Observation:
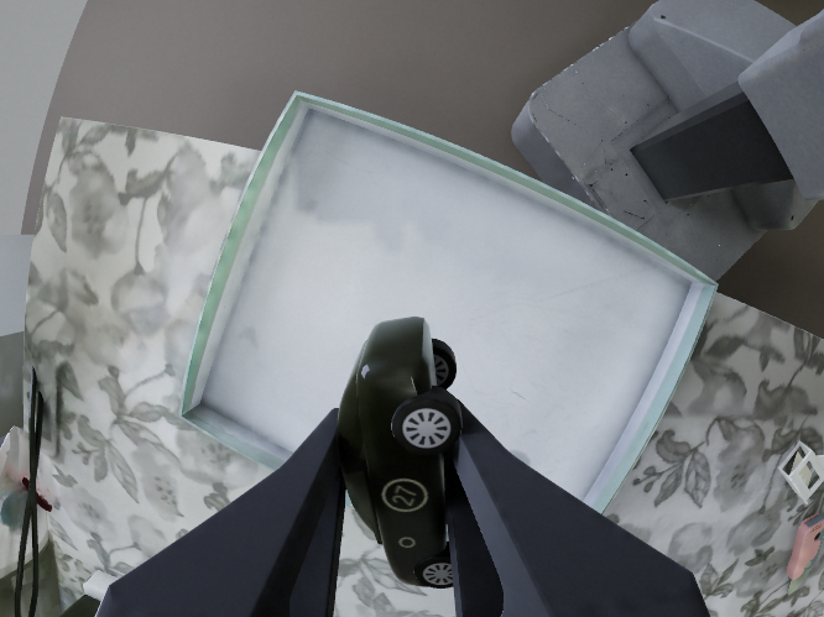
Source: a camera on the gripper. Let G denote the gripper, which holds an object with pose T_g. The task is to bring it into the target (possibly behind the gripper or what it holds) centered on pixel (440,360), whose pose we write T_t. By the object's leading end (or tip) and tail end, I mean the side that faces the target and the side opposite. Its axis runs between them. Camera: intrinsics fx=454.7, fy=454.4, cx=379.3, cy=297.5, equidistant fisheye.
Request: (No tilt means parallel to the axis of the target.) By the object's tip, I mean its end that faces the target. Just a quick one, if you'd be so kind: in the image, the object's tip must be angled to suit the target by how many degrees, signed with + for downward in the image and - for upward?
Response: +10.9°
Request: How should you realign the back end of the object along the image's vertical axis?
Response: Tilt it up
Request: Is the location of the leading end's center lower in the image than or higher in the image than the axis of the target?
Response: higher
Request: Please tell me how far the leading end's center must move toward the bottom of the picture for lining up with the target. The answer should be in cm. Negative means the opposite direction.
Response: 1.49
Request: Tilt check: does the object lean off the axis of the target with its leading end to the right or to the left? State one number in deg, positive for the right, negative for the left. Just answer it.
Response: -0.4
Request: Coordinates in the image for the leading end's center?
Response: (425, 433)
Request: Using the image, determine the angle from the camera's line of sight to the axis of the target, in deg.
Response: 14.0°
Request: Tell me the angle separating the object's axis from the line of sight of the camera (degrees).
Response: 34.1°
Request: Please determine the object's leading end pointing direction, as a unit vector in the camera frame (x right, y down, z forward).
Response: [0.11, -0.29, 0.95]
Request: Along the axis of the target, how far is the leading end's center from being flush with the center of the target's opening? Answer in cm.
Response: Hard to tell from nearly end-on: roughly 13.50 to 16.30 cm. A side view would settle it.
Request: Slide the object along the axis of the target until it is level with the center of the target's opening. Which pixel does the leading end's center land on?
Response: (430, 335)
